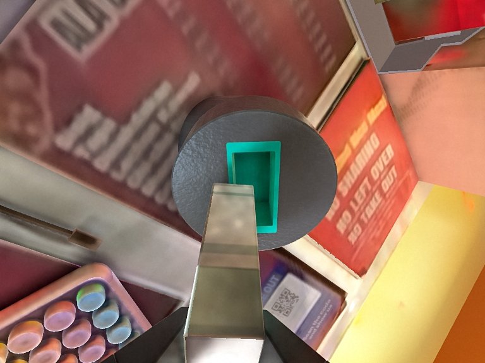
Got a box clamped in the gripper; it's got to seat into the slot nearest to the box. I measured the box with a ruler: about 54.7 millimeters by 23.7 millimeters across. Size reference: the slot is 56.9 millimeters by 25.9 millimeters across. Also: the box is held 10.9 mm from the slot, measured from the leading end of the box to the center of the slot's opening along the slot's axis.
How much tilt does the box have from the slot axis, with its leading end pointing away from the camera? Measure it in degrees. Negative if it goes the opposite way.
0
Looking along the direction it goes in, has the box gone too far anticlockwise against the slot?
No
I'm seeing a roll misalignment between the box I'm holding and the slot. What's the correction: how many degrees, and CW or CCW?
7° CCW
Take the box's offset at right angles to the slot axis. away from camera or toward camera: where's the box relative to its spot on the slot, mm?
away from camera, 14.2 mm
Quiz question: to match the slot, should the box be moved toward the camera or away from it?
Toward it
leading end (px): (230, 220)
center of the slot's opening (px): (254, 192)
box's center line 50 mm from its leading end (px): (226, 289)
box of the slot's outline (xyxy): [231, 151, 275, 226]
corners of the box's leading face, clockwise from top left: (212, 182), (253, 185), (245, 252), (211, 250)
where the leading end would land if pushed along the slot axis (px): (231, 210)
